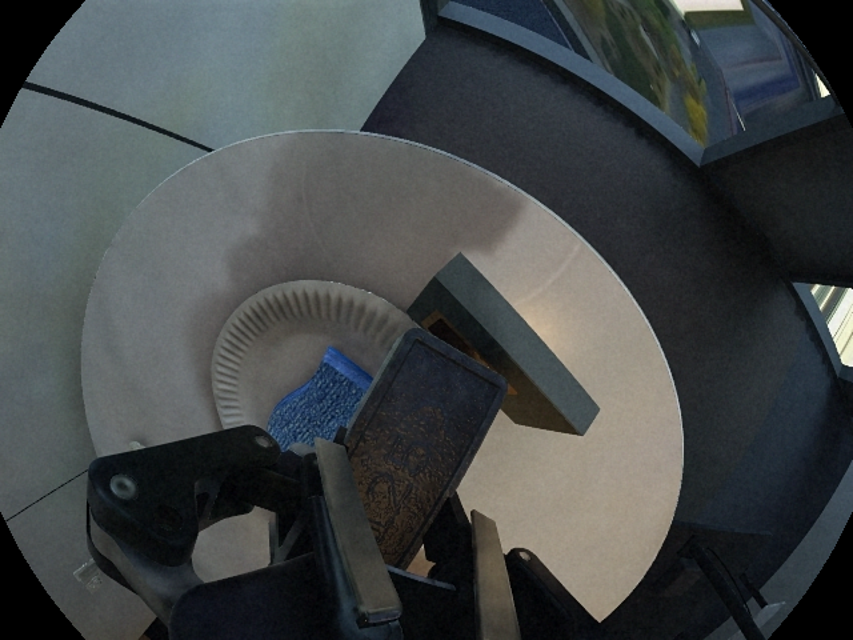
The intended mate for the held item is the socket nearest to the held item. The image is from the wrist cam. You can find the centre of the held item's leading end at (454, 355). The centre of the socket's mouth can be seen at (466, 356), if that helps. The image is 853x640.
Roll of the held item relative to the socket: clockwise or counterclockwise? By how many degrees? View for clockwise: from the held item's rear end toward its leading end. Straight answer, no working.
0°
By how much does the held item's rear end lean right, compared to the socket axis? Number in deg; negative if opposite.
15
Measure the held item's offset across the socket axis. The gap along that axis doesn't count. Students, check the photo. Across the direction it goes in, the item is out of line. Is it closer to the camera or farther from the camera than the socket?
Closer
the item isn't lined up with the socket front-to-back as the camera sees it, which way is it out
forward, toward the camera
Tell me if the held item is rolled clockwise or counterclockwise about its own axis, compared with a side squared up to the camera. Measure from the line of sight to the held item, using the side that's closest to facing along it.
Clockwise
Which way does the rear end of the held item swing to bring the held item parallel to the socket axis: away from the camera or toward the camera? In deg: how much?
Toward, 5°
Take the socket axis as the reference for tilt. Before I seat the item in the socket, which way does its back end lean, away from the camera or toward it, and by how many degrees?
Away from the camera, by 5 degrees.
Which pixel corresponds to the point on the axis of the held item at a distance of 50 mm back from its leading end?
(400, 453)
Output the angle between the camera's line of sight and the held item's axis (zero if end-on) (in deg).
79°
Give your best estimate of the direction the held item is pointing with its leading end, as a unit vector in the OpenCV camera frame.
[0.48, -0.84, 0.25]
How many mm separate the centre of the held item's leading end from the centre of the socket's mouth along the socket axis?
13 mm
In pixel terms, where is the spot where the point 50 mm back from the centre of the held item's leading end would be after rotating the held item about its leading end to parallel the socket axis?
(375, 437)
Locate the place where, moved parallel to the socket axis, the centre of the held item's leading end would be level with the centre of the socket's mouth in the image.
(472, 336)
